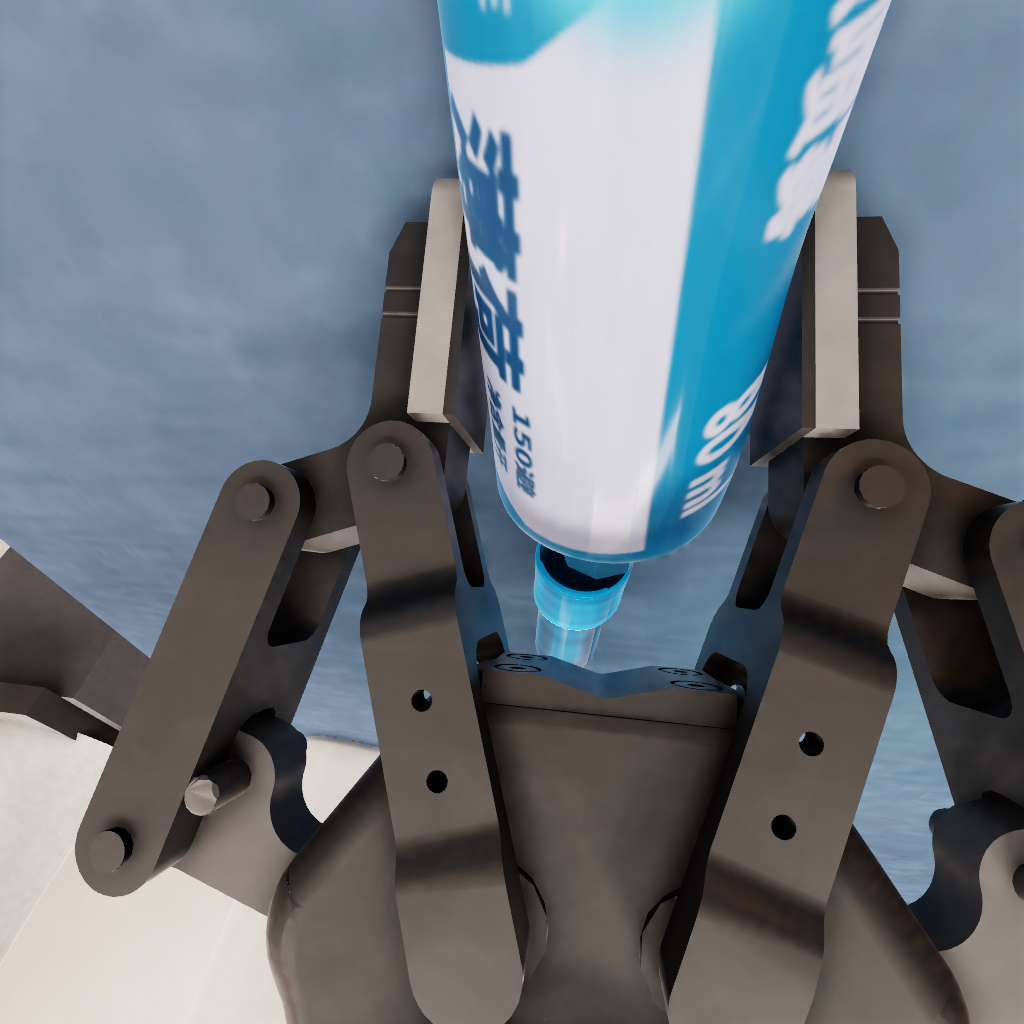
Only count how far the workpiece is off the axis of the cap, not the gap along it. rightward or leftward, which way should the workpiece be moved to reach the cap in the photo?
leftward
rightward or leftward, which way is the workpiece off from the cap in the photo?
rightward
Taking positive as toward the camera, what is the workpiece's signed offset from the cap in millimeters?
-2.2 mm
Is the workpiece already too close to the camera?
No
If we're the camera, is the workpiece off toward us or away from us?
away from us
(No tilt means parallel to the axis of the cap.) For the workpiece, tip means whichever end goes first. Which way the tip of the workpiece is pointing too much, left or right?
It points too much to the right.
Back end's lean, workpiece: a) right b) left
b
